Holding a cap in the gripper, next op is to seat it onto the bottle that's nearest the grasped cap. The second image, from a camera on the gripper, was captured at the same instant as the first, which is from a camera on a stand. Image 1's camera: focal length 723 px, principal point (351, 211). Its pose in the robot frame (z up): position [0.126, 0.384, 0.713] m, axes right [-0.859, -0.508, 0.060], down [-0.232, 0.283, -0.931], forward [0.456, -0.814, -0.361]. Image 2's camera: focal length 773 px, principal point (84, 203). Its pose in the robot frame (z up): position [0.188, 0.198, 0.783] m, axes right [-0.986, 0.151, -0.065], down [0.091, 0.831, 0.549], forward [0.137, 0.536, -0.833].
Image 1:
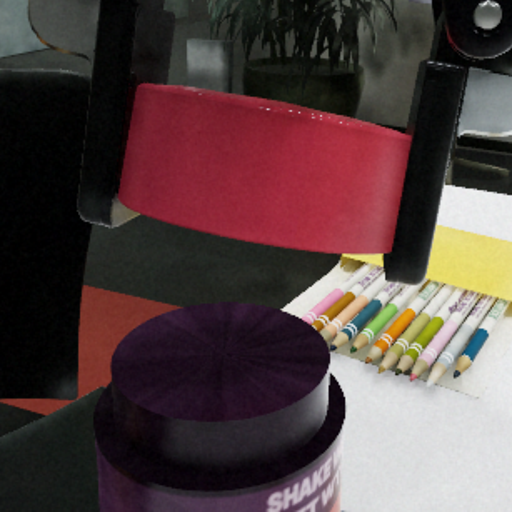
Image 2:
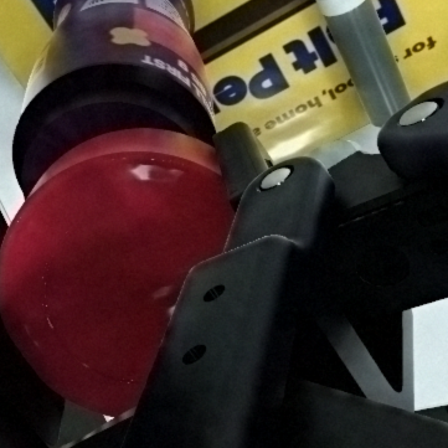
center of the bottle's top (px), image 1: (223, 353)
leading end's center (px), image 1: (260, 221)
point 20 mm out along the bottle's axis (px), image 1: (222, 261)
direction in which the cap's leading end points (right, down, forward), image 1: [-0.19, 0.98, 0.10]
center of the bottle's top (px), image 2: (113, 185)
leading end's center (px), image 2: (143, 254)
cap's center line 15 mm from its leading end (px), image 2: (139, 283)
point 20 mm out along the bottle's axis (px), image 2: (109, 237)
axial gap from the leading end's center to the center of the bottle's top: 29.3 mm
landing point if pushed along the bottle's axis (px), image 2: (144, 175)
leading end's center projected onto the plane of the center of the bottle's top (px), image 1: (258, 361)

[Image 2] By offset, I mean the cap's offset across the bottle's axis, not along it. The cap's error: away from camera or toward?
Toward the camera.

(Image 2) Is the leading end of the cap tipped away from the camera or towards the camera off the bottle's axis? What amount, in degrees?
17° away

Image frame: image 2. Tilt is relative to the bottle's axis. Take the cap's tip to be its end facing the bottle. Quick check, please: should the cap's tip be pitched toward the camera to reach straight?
Yes

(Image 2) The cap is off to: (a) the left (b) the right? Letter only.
b

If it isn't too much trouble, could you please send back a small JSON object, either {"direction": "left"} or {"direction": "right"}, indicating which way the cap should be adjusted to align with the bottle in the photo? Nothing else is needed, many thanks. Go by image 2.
{"direction": "left"}

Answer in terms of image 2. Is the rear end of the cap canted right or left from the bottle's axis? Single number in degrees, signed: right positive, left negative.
-4

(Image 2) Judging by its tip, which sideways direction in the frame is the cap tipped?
Right
